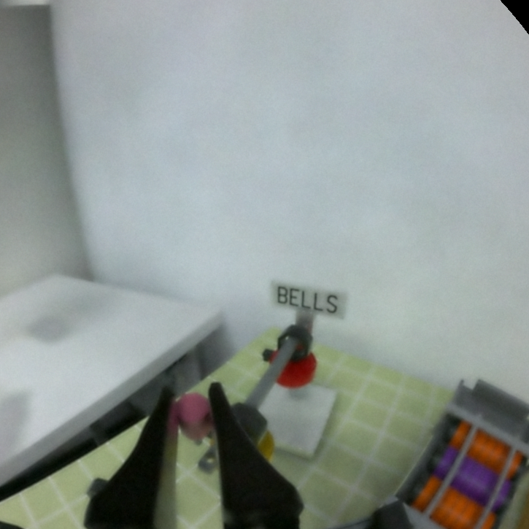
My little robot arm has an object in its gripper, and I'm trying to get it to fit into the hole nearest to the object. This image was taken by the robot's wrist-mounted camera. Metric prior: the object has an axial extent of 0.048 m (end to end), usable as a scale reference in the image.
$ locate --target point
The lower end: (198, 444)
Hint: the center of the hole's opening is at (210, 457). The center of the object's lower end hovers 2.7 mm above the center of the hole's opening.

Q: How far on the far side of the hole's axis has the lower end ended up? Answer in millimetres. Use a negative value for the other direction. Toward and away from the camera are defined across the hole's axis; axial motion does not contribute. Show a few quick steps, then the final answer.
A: Lower end at (198, 444), hole at (210, 457)
Gap along the axis ≈ 2.7 mm
Pushed straight in, it lands at (199, 446)
Its miss has a component of 12.2 px further from the camera
Scale that way ≈ 1.37 px/mm
Offset = 12.2 / 1.37 = 8.9 mm
So: 8.9

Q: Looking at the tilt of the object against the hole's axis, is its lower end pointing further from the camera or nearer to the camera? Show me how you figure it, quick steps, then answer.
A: If it were straight, the object would be seen about 36° from end-on
It's seen about 21° from end-on
Its top leans 36 - 21 = 15° nearer to the camera, so its lower end points further from the camera
So: Further

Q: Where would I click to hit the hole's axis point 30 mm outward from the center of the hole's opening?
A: (206, 425)

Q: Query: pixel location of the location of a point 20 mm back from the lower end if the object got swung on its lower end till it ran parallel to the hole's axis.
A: (195, 423)

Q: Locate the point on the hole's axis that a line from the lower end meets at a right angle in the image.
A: (210, 455)
